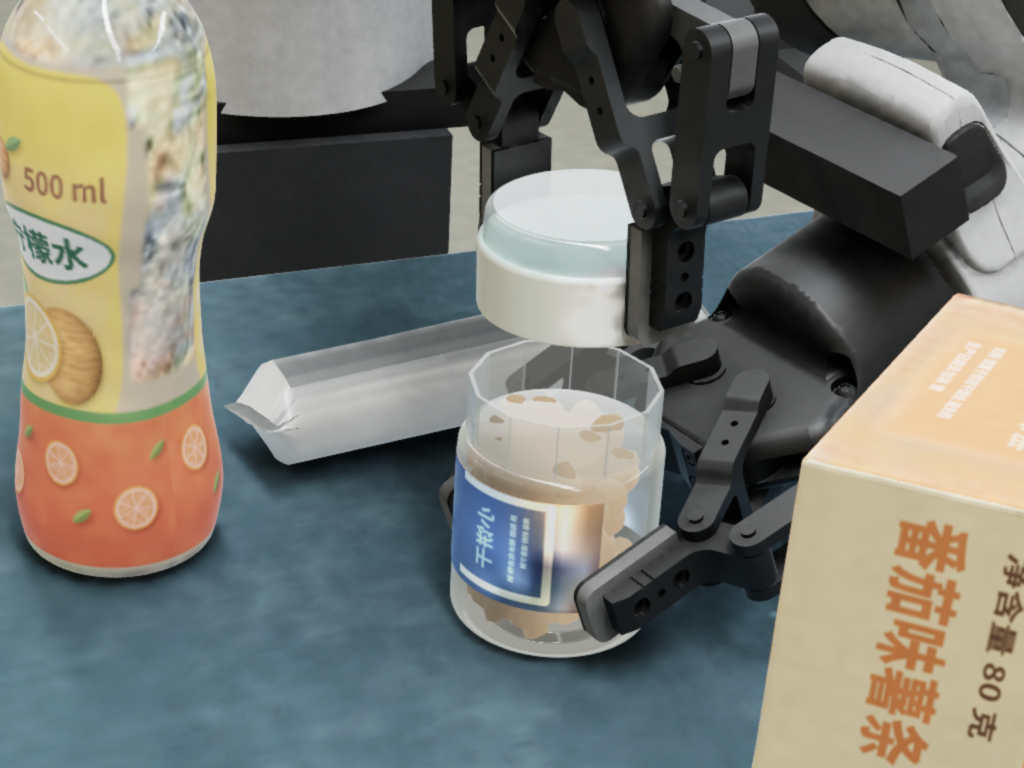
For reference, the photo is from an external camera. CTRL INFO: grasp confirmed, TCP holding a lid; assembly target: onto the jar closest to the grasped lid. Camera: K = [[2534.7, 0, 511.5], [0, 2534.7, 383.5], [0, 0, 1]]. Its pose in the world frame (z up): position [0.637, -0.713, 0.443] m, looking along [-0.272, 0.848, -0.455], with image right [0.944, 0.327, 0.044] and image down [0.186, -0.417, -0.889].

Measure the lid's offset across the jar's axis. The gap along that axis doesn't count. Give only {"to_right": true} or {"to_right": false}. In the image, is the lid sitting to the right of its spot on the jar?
{"to_right": true}

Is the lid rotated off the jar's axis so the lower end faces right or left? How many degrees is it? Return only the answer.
right, 2 degrees

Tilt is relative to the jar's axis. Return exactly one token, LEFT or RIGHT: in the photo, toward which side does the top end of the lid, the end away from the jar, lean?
LEFT

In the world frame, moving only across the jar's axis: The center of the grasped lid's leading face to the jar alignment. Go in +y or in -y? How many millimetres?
-y, 5.2 mm

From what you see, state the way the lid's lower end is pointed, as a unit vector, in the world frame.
[0.03, 0.00, -1.00]

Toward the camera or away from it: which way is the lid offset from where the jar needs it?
Away

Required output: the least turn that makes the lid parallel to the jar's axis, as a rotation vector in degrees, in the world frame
[0, 2, 0]

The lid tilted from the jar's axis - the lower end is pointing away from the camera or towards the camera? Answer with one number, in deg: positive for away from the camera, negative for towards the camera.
-1

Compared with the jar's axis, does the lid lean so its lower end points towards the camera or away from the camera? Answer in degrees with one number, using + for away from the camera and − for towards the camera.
-1

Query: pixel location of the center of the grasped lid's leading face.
(585, 301)

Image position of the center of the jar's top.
(565, 380)

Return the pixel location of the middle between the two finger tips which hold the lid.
(585, 290)

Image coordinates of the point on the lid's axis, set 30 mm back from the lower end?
(588, 211)

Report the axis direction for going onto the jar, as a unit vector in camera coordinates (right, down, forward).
[-0.04, 0.89, 0.46]

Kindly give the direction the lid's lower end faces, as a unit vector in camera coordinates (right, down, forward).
[-0.02, 0.90, 0.44]

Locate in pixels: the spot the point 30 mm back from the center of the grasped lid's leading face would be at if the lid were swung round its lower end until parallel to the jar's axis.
(591, 211)

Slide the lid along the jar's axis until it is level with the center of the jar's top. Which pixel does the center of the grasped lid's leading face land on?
(581, 375)

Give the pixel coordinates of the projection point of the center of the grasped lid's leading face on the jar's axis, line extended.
(570, 305)

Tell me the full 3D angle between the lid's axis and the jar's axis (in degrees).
2 degrees
